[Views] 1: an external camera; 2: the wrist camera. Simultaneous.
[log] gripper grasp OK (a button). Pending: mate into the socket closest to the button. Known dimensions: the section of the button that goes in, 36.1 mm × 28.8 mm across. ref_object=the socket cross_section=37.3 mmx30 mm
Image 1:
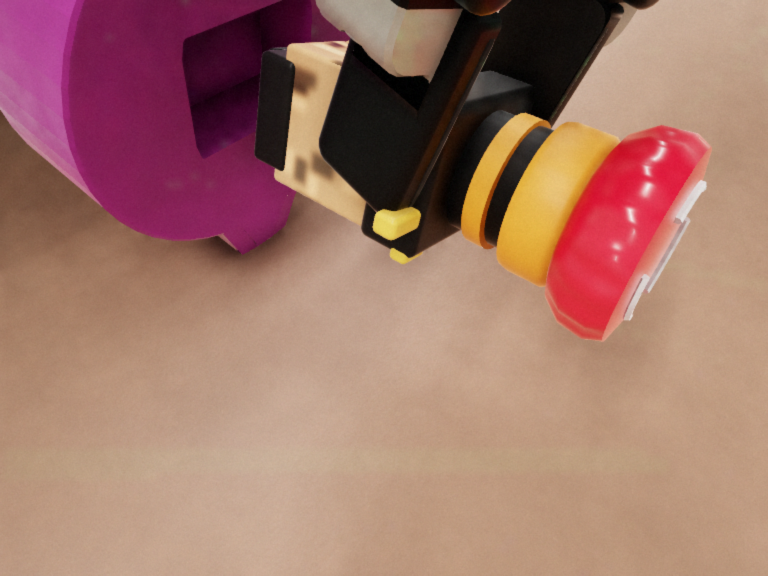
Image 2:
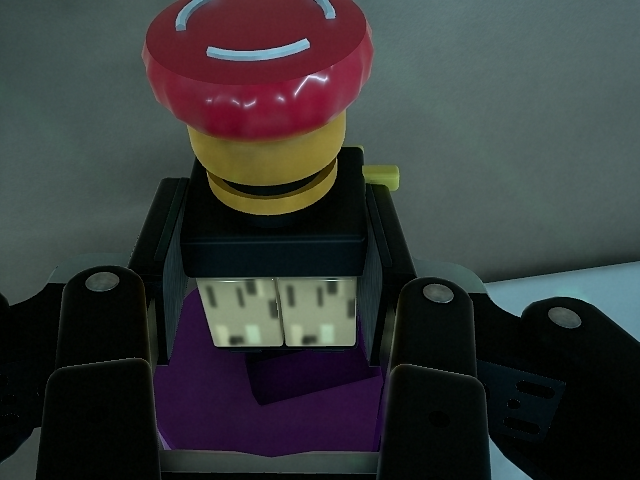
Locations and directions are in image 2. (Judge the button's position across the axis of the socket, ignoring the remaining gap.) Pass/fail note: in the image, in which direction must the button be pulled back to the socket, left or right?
Right

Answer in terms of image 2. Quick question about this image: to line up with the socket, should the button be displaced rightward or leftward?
It should be displaced rightward.

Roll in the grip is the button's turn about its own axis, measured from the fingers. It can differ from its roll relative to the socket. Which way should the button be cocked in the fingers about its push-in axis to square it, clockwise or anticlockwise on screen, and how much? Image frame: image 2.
anticlockwise, 3°

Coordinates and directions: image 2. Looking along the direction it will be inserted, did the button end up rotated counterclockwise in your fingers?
No

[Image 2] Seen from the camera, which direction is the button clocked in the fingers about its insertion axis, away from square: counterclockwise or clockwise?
clockwise

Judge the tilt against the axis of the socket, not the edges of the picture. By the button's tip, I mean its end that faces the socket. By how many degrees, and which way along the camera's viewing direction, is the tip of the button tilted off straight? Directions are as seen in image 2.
7° away from the camera

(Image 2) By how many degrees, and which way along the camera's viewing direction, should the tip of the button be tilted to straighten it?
7° toward the camera

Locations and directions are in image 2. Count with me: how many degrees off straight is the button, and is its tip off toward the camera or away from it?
7 degrees, away from the camera.

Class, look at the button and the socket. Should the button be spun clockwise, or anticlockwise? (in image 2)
anticlockwise

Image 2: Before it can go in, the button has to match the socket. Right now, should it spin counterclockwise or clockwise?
counterclockwise
